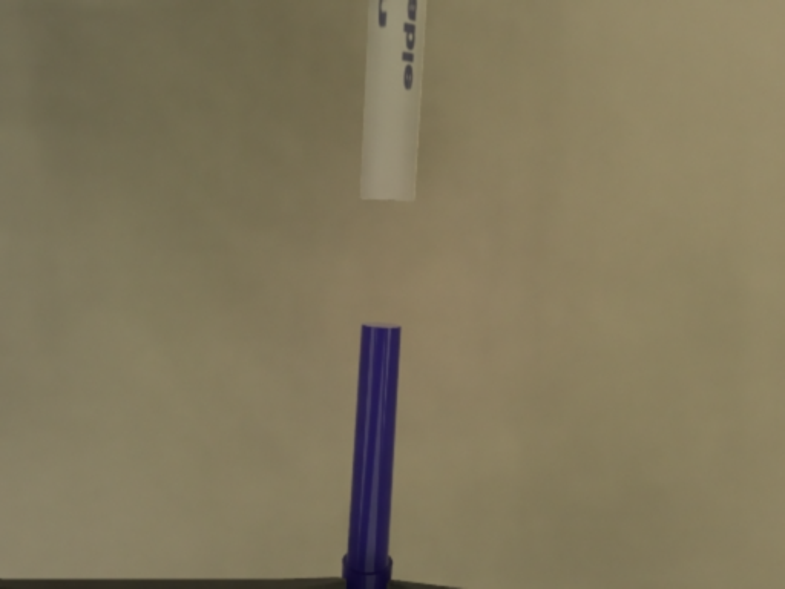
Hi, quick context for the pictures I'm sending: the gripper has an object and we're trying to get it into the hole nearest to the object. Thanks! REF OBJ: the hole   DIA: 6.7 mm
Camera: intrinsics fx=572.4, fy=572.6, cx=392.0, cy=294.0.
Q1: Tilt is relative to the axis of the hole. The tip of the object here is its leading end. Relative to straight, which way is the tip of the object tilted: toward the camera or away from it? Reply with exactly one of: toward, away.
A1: away
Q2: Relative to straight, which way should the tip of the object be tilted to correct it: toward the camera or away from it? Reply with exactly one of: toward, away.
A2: toward
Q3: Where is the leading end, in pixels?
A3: [381, 324]
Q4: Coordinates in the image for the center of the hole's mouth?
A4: [387, 199]
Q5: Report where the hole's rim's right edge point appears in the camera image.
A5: [409, 201]
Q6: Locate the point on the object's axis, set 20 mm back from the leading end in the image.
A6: [373, 455]
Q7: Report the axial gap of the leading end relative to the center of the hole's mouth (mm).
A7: 18
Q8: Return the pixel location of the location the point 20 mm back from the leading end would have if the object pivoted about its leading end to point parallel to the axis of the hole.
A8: [374, 451]
